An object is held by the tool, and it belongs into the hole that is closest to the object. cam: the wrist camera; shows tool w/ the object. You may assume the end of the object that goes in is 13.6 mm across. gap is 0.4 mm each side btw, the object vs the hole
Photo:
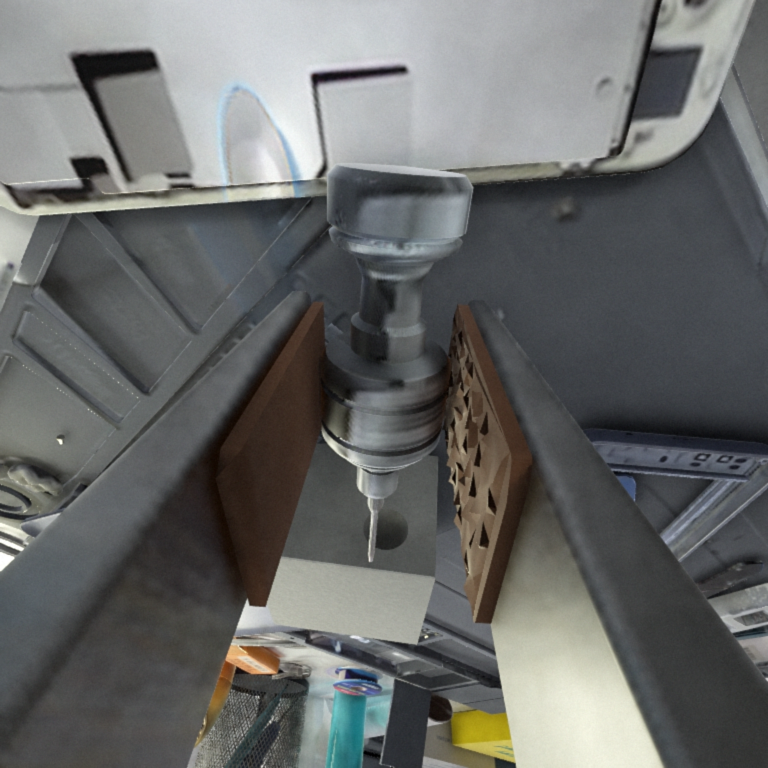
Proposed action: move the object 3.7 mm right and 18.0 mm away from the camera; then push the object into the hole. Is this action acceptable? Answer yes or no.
No. Swing the object's rear end 12° toward the camera, pivoting on its leading end. Then make that move, and push it straight in.
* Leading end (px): (370, 561)
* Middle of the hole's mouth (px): (385, 528)
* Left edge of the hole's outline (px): (363, 526)
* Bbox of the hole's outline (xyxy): [363, 508, 408, 550]
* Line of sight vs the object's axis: 37°
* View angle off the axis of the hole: 29°
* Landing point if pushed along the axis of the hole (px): (369, 585)
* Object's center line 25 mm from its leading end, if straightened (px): (372, 509)
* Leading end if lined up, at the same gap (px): (388, 502)
